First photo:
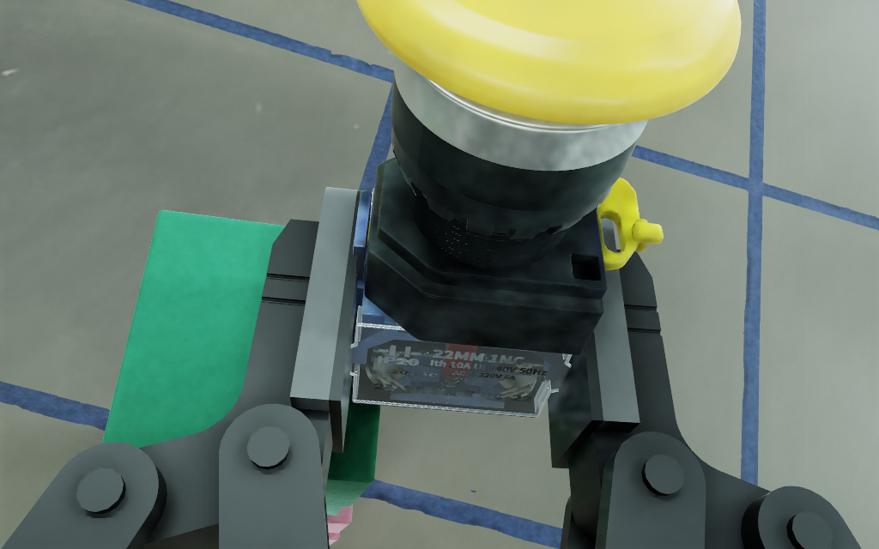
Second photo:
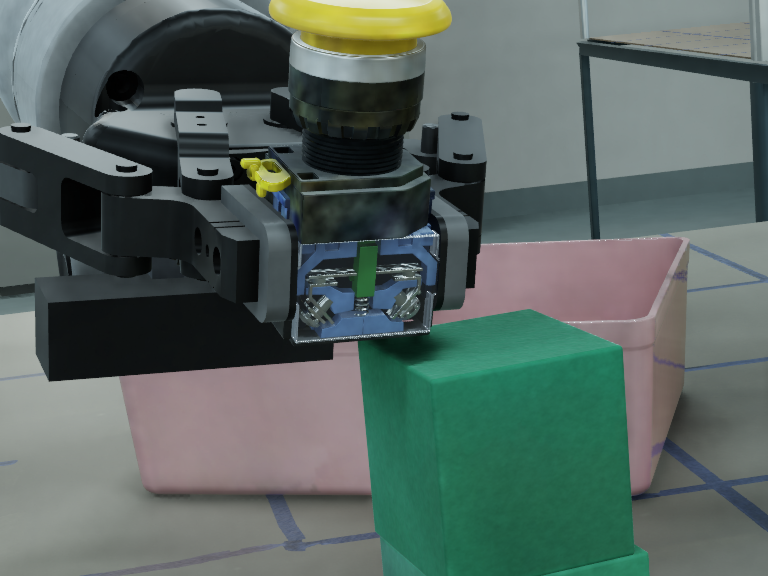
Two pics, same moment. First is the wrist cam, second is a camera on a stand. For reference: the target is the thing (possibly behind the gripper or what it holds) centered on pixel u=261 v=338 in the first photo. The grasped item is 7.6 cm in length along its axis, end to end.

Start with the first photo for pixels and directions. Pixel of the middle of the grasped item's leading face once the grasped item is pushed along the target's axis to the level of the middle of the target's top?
(436, 361)

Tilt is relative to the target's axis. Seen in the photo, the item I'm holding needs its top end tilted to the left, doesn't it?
No

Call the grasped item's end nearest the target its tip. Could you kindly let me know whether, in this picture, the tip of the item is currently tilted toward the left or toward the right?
The tip is tilted toward the right.

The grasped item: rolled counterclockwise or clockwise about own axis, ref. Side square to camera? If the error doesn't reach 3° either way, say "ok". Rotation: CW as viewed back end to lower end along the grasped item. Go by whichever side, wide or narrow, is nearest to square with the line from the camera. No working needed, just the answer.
counterclockwise

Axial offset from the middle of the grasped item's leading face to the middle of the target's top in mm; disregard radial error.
10.7 mm

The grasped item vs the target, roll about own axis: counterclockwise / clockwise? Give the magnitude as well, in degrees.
clockwise, 1°

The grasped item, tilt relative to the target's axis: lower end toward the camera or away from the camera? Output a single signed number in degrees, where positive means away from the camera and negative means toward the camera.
-12

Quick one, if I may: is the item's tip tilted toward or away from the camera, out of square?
Toward

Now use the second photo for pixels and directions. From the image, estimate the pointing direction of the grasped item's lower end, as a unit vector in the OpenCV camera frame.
[-0.06, 0.92, 0.38]

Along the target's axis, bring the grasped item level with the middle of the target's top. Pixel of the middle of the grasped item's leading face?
(349, 363)

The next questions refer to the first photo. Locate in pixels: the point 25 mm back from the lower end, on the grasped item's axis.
(469, 261)

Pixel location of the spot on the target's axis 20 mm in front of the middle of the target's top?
(256, 301)

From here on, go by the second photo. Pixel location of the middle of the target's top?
(485, 341)

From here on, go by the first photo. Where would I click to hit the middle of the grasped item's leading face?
(447, 345)

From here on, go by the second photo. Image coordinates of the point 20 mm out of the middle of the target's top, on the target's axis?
(478, 257)

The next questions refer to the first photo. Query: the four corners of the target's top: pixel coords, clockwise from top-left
(157, 206), (396, 237), (375, 483), (94, 462)

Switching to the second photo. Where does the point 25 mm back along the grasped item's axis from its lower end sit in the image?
(351, 214)

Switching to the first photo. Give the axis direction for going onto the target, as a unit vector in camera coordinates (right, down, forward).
[-0.19, 0.39, 0.90]

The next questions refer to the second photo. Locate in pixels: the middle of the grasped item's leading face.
(344, 318)
